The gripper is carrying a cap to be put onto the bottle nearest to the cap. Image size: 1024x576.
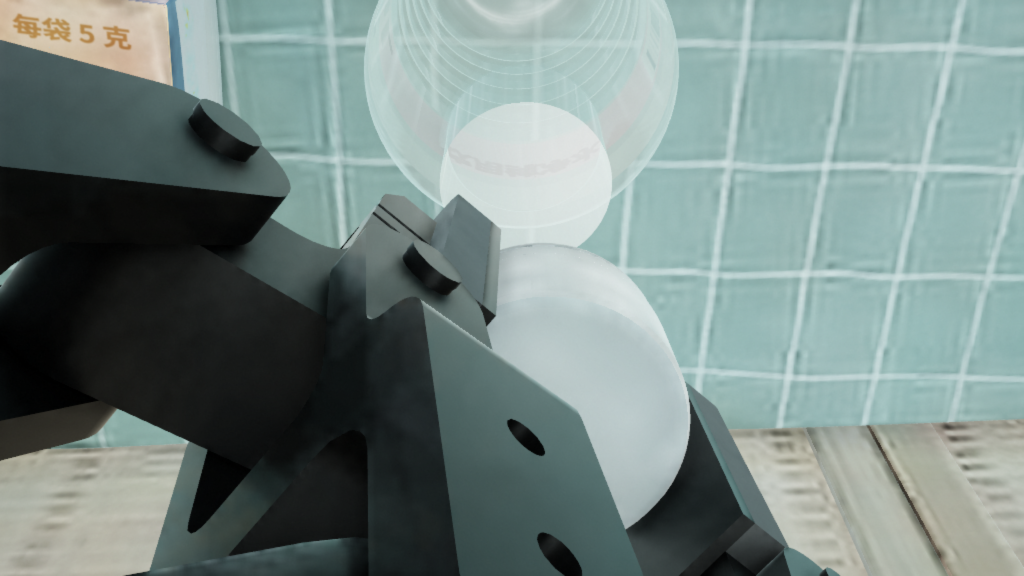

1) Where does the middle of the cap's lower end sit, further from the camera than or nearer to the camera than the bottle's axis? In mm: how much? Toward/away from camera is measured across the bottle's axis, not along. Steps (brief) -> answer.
Leading end at (540, 358), bottle at (525, 186)
Gap along the axis ≈ 31.3 mm
Pushed straight on, it lands at (535, 252)
Its miss has a component of 66.3 px further from the camera
Scale that way ≈ 5.97 px/mm
Offset = 66.3 / 5.97 = 11.1 mm
=> 11.1 mm further
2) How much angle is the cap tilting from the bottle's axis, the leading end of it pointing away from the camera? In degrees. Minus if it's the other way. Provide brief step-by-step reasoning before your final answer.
If it were straight, the cap would be seen about 32° from end-on
It's seen about 22° from end-on
Its rear end leans 32 - 22 = 10° nearer to the camera, so its leading end points further from the camera
=> 10
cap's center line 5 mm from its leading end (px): (542, 373)
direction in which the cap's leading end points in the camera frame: [-0.01, -0.30, 0.96]
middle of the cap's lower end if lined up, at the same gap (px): (529, 282)
